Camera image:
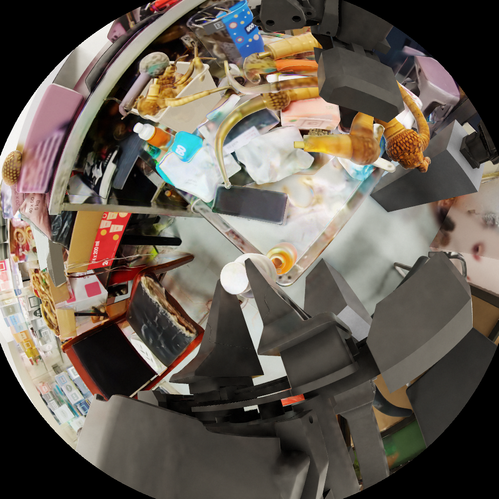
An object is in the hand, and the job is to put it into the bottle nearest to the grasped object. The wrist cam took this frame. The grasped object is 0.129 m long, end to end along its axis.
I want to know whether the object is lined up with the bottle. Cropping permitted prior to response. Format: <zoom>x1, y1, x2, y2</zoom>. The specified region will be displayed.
<zoom>220, 220, 320, 320</zoom>
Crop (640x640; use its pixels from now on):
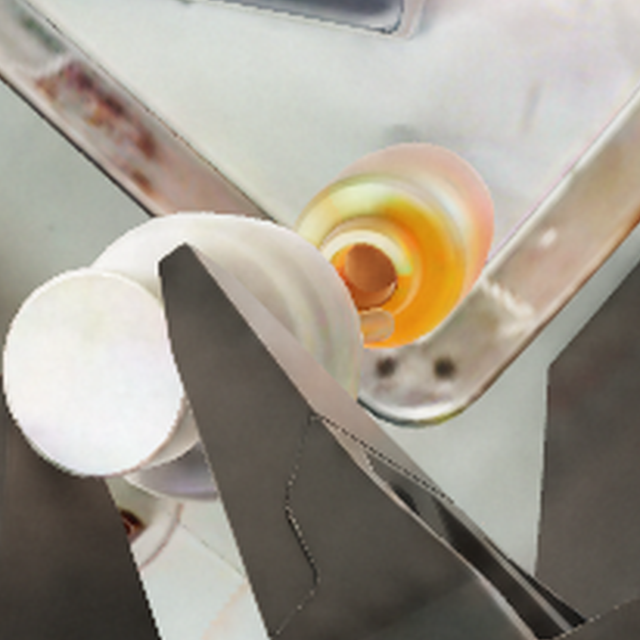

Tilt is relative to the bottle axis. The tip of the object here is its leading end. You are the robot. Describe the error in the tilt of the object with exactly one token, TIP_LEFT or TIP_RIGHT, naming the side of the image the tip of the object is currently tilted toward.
TIP_RIGHT

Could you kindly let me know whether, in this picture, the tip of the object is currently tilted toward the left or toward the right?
The tip is tilted toward the right.

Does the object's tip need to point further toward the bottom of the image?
No

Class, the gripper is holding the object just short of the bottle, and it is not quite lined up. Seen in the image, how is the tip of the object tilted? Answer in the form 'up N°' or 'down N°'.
down 9°

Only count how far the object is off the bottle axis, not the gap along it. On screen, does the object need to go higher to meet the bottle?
Yes

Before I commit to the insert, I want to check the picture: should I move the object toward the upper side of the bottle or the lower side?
Move it toward the upper side in the picture.
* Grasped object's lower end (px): (380, 324)
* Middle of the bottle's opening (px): (361, 276)
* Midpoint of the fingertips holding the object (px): (104, 338)
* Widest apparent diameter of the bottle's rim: 69 px
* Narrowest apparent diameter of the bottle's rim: 66 px

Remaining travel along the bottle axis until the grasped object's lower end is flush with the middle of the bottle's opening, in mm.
Unclear when looking along the axis: about 0 to 8 mm. A look from the side would settle it.
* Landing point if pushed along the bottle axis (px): (383, 320)
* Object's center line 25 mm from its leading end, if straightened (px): (360, 352)
